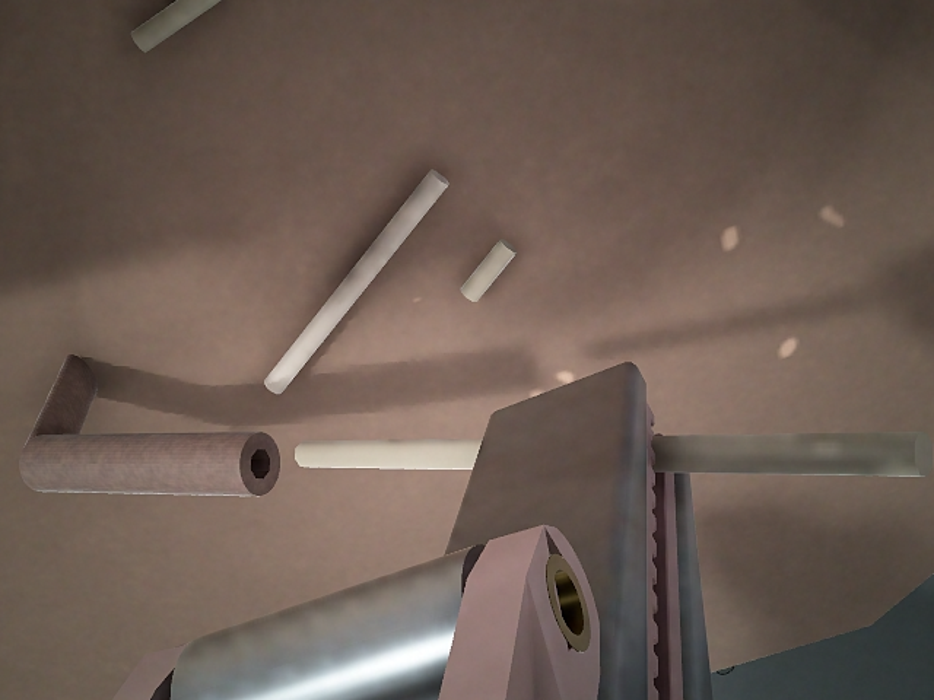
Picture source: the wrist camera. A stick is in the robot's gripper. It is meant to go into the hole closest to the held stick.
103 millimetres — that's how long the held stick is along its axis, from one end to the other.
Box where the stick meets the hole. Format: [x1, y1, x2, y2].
[240, 360, 500, 620]
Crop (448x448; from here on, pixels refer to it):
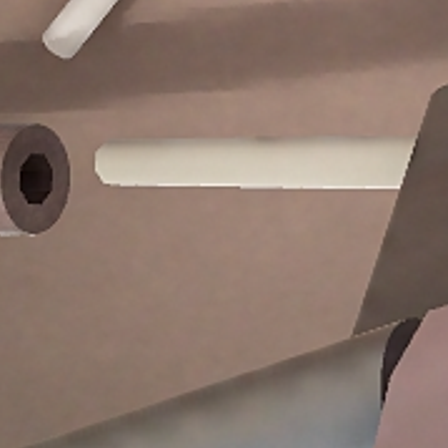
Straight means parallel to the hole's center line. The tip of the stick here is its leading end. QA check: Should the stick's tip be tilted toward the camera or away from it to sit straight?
The tip should be tilted 18° toward the camera.
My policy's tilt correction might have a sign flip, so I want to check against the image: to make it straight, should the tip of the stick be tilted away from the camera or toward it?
The tip should be tilted toward the camera.
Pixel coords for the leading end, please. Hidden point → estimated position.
(113, 162)
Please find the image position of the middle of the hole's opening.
(36, 178)
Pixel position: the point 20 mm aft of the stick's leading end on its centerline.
(244, 162)
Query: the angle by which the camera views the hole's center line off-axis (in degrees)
51
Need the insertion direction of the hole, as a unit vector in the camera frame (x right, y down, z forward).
[-0.88, 0.05, 0.47]
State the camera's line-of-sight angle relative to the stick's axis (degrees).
35
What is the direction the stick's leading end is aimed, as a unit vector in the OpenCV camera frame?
[-0.69, 0.07, 0.72]
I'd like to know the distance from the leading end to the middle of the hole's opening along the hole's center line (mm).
9.5
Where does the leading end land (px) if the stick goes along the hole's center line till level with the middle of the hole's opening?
(36, 162)
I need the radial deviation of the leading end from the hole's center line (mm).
1.7
